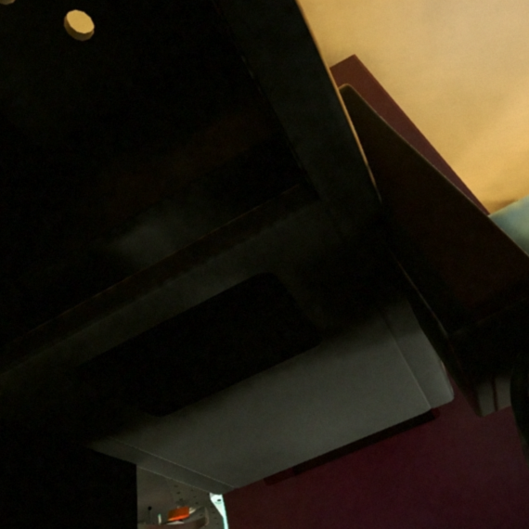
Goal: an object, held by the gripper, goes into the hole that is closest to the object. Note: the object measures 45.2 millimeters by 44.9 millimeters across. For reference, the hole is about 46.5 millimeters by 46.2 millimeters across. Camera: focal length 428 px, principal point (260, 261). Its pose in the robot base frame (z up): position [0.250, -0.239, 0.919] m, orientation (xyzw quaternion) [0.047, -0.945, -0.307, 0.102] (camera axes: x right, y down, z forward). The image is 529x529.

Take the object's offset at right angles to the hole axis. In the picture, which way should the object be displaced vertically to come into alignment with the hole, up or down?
Up
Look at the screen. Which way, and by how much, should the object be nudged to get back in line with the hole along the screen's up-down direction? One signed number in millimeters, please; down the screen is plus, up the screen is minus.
-4.6 mm
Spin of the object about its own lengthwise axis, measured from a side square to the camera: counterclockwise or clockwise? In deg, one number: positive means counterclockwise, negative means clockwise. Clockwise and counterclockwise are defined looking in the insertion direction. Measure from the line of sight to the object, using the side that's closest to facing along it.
-21
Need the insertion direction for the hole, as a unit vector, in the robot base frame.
[-0.54, 0.79, -0.29]
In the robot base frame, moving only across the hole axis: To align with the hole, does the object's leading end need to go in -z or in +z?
-z
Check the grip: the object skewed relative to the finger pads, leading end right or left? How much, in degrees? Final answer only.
2° left
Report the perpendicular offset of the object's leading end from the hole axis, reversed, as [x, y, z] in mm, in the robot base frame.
[2.6, -0.2, -5.2]
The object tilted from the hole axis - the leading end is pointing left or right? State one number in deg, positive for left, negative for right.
-5
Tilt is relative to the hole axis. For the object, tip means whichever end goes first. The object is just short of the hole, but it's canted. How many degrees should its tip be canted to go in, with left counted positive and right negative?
+5°
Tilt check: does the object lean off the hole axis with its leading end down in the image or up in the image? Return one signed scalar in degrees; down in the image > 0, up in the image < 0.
7
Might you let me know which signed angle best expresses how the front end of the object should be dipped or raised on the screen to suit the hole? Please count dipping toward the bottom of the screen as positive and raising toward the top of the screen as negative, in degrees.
-7°
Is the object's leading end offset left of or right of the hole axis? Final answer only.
Right
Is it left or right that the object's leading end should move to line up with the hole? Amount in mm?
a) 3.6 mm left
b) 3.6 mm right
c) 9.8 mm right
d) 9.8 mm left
a
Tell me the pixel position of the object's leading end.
(295, 342)
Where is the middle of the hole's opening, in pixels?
(316, 365)
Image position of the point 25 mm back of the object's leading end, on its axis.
(237, 277)
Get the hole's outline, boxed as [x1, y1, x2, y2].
[223, 263, 442, 487]
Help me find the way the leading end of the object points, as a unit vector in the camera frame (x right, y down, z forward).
[0.45, 0.56, 0.70]
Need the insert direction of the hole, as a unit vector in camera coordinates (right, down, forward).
[0.36, 0.48, 0.80]
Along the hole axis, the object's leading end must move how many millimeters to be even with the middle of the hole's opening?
31.4 mm
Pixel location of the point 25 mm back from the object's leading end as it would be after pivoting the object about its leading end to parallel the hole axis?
(249, 291)
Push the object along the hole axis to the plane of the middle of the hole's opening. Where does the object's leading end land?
(331, 381)
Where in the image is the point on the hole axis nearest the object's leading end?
(279, 324)
